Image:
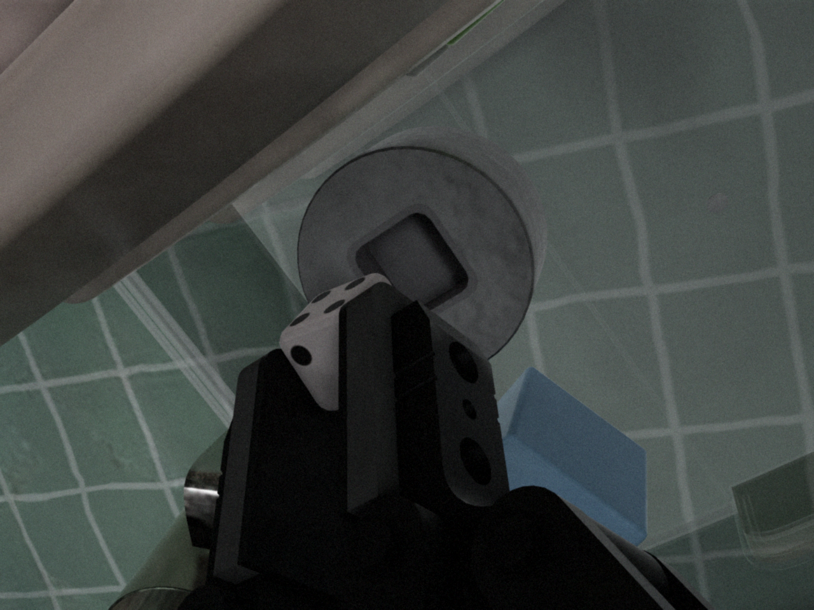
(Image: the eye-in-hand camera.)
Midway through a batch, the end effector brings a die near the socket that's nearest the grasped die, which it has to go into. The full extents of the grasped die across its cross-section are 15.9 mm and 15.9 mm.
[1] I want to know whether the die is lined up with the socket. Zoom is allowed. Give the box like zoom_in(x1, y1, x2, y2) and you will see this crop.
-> zoom_in(320, 140, 570, 390)
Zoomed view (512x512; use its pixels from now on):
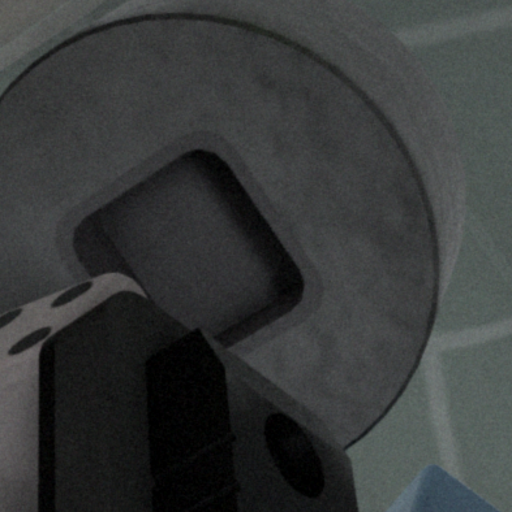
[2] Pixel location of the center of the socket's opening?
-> (186, 264)
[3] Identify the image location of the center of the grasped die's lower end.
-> (108, 363)
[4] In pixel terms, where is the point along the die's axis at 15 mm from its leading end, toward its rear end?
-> (27, 462)
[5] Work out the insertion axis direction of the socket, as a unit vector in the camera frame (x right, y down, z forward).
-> [0.25, -0.35, 0.90]
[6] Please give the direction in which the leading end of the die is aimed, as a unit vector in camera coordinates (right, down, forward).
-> [0.38, -0.49, 0.79]
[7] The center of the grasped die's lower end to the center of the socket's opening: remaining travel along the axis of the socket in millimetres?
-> 30.9 mm
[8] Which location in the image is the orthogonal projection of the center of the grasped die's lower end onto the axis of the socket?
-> (95, 379)
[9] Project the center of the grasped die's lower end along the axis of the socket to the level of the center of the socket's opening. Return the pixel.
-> (198, 250)
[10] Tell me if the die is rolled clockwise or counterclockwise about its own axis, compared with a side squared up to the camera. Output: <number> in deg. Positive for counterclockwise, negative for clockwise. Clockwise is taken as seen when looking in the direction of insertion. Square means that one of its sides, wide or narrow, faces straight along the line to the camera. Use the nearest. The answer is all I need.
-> -25
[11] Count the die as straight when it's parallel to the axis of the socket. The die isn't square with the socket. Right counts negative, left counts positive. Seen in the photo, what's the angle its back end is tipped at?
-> 8°
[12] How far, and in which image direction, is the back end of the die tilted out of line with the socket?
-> 8° to the left
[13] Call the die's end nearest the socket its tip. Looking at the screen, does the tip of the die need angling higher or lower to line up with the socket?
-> Lower
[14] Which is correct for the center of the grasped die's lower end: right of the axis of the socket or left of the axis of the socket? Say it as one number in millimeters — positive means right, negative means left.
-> 1.1
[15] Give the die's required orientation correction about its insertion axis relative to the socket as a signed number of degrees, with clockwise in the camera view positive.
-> -7°
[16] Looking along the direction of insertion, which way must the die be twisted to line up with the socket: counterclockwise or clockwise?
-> counterclockwise
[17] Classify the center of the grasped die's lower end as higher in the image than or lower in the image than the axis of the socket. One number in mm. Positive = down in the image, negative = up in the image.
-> -1.5
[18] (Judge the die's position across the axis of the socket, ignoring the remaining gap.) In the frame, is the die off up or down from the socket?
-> up
